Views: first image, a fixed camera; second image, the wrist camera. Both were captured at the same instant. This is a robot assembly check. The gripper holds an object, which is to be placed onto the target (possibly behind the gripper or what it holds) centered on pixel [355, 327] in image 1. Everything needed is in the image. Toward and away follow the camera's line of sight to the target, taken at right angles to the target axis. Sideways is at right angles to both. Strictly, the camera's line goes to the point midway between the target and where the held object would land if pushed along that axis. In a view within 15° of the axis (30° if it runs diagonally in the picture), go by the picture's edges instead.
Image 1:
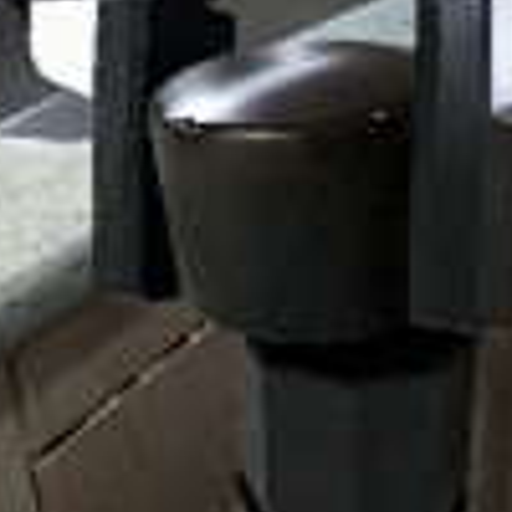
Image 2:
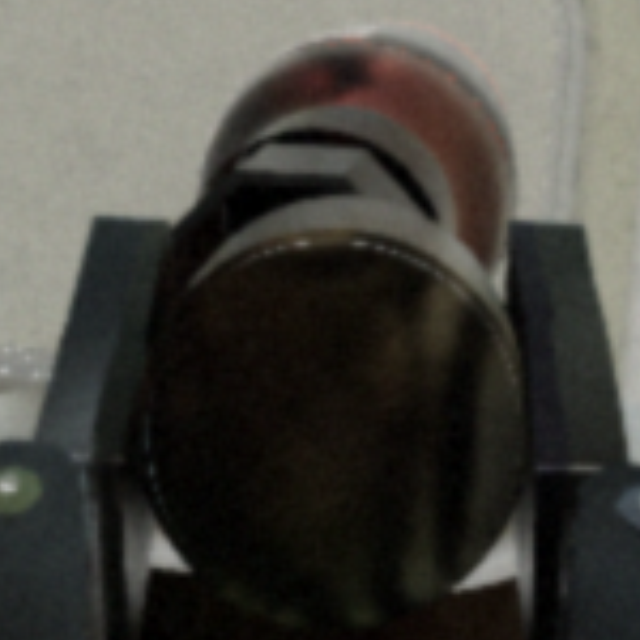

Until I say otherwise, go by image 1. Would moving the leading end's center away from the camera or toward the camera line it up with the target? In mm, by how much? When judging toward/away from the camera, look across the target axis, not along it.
toward, 7 mm

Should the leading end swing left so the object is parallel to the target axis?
yes

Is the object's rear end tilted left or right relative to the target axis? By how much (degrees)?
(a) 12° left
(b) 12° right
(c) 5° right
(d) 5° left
d

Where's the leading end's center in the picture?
(323, 275)

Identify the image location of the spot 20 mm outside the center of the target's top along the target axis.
(353, 170)

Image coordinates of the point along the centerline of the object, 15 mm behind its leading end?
(307, 162)

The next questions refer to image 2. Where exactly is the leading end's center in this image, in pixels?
(342, 369)

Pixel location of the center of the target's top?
(284, 304)

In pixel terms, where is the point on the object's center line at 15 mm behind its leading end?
(337, 405)

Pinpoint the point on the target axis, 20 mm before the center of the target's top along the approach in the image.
(251, 353)

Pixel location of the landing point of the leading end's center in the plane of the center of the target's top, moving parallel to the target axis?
(346, 360)

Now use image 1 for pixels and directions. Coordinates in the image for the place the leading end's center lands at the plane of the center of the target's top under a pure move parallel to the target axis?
(323, 298)

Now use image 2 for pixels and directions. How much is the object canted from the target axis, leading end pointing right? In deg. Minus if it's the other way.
-3

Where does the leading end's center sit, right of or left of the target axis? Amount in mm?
right, 8 mm

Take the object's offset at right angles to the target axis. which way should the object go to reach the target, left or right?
left

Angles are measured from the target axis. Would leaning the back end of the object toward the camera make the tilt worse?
Yes

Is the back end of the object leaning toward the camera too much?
Yes
